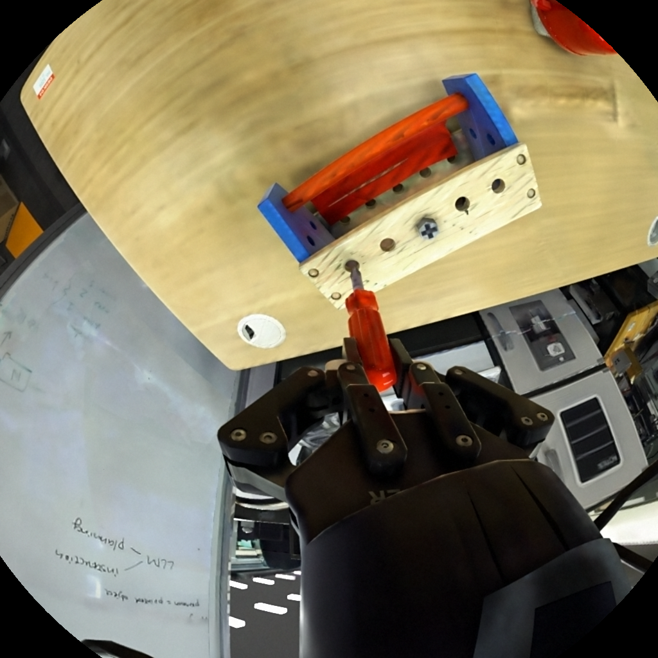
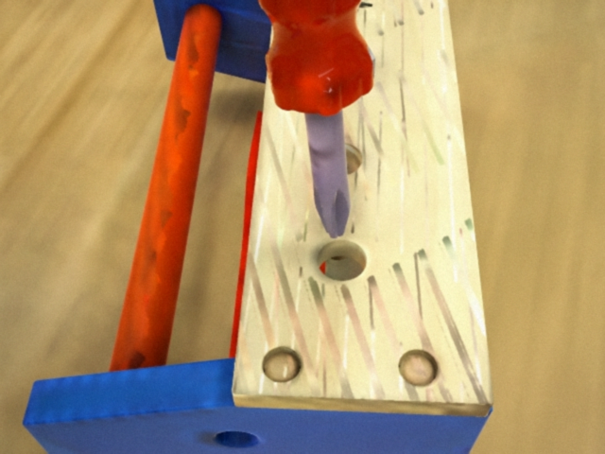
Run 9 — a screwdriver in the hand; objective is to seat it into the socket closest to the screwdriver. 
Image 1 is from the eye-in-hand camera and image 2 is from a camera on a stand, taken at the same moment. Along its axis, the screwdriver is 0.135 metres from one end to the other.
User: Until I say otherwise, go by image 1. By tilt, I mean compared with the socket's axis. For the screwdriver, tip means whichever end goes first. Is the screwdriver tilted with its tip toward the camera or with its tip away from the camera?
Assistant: It's tilted 7° with its tip away from the camera.
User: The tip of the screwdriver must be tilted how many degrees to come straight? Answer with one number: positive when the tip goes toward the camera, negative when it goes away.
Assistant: +7°
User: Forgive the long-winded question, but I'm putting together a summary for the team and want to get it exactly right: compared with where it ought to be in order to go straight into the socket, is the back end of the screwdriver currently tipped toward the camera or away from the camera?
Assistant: Toward
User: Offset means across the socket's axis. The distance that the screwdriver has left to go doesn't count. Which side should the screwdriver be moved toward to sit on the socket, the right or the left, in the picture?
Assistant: left
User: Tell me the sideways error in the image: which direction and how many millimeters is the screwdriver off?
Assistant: Right, 2 mm
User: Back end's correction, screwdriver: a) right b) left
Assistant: b
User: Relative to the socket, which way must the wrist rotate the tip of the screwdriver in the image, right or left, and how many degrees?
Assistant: Right, 2 degrees
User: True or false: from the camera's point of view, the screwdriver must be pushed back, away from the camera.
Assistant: True
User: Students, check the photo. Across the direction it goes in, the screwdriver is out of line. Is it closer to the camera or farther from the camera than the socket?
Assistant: Closer
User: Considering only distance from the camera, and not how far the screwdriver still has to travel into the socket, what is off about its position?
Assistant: It is too close to the camera
